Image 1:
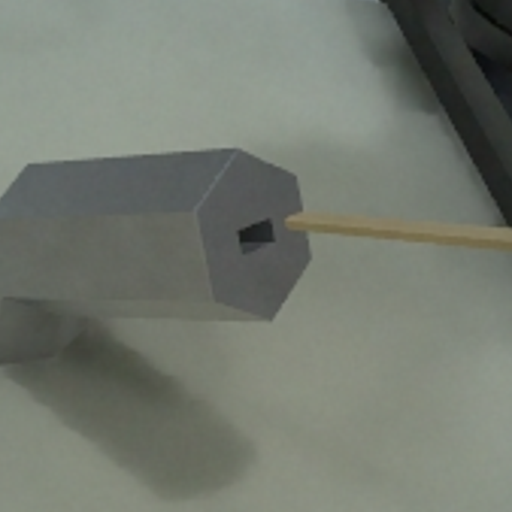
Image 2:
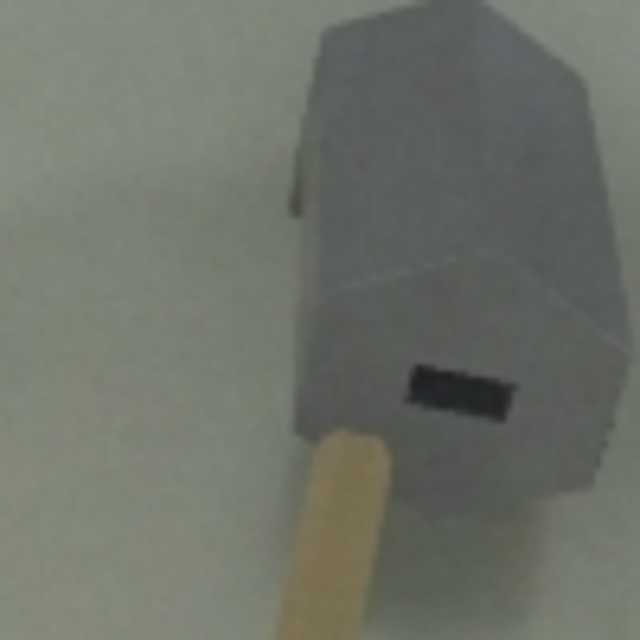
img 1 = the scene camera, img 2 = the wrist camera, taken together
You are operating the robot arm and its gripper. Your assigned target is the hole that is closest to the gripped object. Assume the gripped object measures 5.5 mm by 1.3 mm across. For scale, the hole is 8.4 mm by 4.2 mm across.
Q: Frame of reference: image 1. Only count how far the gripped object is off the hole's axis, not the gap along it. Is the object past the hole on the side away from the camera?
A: No
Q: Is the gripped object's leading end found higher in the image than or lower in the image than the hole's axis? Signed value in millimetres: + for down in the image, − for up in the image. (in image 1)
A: -2.4
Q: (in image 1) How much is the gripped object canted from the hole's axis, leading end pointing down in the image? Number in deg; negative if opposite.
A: -5
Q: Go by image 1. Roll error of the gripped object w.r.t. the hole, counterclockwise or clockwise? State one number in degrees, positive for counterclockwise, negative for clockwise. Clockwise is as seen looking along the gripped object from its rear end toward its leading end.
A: 0
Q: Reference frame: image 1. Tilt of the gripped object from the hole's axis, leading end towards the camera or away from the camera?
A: Away
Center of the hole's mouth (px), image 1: (256, 236)
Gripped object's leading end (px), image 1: (292, 219)
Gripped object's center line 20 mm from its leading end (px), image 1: (391, 228)
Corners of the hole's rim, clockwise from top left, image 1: (237, 230), (270, 217), (275, 242), (242, 255)
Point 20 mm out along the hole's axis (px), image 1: (352, 234)
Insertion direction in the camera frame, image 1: [-0.74, -0.05, 0.67]
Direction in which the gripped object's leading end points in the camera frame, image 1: [-0.68, -0.14, 0.72]
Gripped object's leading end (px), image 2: (357, 440)
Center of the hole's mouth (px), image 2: (460, 393)
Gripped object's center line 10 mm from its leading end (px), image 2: (340, 522)
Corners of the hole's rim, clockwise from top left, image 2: (413, 364), (516, 384), (505, 422), (404, 403)
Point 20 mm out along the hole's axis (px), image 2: (466, 537)
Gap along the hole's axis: 16.3 mm
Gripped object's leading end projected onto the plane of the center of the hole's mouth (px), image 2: (359, 328)
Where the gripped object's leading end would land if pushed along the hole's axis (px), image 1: (214, 222)
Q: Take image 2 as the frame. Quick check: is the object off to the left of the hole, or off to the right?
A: It's off to the left.
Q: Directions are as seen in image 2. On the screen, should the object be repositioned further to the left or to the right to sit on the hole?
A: It should be repositioned further to the right.
